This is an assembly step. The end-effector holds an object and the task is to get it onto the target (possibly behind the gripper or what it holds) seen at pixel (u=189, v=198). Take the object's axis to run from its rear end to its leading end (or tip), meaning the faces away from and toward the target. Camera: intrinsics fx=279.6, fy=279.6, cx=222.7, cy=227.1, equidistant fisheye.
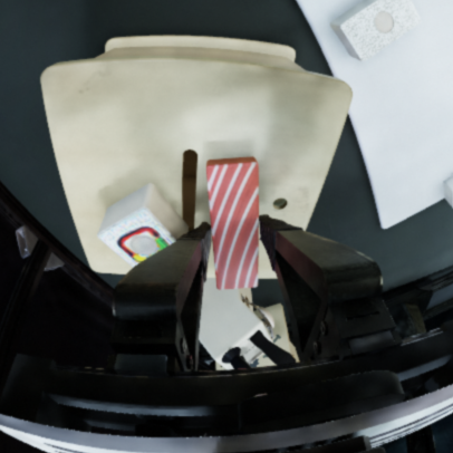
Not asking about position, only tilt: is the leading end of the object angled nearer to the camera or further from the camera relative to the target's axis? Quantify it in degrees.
15 degrees further
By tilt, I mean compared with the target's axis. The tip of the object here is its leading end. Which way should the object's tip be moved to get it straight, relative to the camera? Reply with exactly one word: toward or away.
toward
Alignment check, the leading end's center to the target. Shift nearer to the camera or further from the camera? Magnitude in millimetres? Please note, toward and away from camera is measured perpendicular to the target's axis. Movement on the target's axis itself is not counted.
10.2 mm nearer
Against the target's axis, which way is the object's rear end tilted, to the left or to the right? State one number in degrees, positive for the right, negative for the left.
-1
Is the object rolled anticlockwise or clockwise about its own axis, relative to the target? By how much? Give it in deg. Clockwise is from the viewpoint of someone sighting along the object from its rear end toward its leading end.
9 degrees anticlockwise
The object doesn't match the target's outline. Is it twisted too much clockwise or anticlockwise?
anticlockwise
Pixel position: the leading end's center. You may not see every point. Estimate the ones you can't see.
[234, 224]
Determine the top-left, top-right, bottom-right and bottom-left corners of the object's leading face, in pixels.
[206, 159], [255, 156], [255, 275], [216, 278]
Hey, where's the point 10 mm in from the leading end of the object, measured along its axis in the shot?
[235, 233]
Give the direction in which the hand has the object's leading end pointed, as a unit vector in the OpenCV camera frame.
[-0.03, -0.48, 0.87]
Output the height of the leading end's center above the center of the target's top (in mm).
11.3
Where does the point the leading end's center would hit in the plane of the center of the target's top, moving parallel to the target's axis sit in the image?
[232, 210]
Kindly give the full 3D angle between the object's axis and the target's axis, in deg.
15
